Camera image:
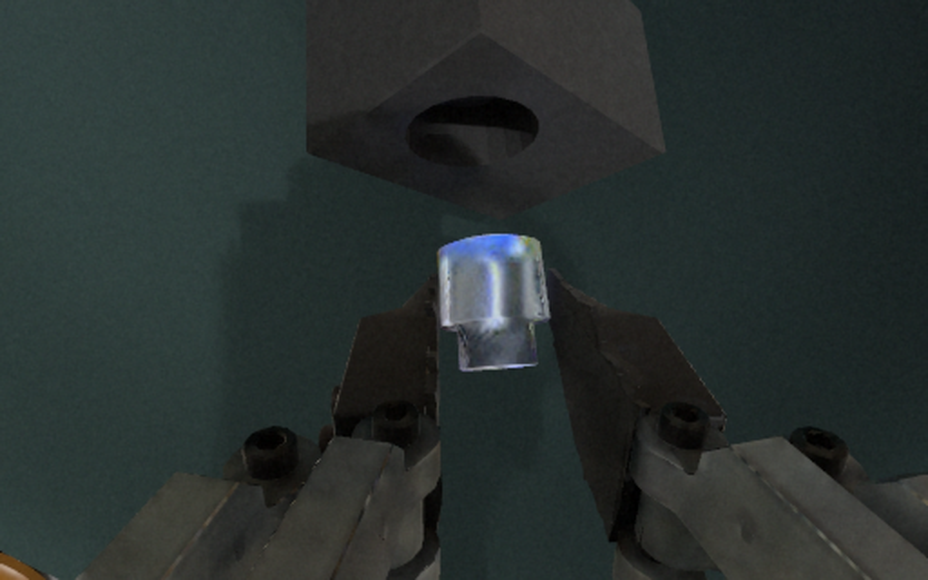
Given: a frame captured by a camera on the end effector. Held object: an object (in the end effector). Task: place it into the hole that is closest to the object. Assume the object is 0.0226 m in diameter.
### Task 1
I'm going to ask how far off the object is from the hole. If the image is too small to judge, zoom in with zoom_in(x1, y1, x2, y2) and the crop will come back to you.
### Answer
zoom_in(300, 80, 720, 500)
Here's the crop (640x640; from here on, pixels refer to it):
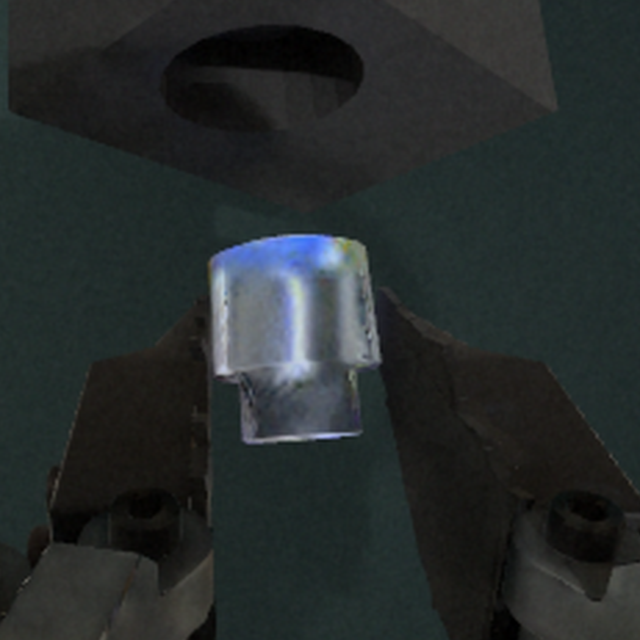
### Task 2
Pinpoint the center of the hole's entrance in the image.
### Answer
(262, 84)
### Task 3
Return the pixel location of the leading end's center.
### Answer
(286, 251)
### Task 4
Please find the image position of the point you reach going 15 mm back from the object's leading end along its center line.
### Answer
(295, 356)
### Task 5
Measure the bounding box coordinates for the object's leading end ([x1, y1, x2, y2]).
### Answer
[208, 228, 365, 270]
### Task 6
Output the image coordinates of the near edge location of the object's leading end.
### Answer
(285, 229)
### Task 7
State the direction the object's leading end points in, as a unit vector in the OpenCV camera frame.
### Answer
[-0.08, -0.98, 0.18]
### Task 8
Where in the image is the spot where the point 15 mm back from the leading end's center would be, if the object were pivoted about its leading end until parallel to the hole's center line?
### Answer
(296, 355)
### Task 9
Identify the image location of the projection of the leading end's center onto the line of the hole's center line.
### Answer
(274, 228)
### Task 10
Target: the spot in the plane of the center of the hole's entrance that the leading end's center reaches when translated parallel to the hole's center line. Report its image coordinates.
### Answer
(274, 116)
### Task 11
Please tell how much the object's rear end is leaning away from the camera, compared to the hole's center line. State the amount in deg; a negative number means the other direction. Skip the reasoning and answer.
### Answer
5
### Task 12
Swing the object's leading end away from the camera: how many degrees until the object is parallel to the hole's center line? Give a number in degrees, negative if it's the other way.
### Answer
5
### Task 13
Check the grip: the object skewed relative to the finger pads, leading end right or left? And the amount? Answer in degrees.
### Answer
4° left
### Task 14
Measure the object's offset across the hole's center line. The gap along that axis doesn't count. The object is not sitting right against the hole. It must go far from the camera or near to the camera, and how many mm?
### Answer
Near to the camera, by 9.5 mm.
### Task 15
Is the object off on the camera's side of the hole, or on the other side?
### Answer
the other side
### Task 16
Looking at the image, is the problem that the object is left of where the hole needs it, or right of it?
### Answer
It's right of it.
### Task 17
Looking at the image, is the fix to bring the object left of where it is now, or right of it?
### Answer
The fix is to bring it left.
